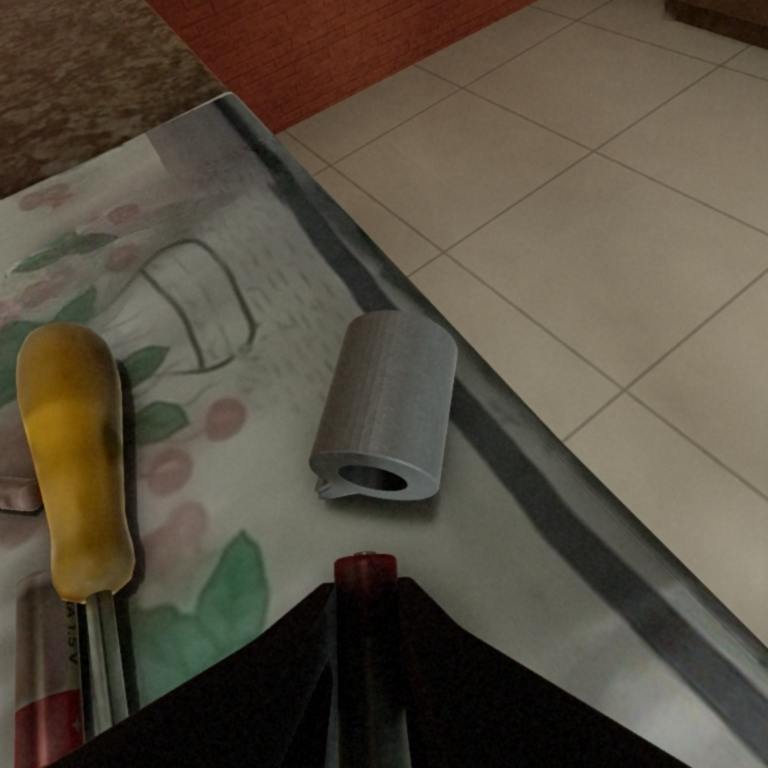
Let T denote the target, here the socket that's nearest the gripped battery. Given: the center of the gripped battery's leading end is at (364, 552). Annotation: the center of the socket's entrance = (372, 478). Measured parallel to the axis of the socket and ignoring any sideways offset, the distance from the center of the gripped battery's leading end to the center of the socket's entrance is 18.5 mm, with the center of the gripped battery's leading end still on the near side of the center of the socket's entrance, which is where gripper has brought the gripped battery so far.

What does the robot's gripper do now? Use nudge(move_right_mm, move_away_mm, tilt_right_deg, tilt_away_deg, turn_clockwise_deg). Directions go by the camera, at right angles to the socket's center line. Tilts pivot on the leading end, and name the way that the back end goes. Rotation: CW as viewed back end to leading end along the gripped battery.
nudge(-1.8, 4.7, -15, -1, 0)
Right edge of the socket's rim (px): (407, 486)
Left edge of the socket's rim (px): (337, 471)
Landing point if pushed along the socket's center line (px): (380, 474)
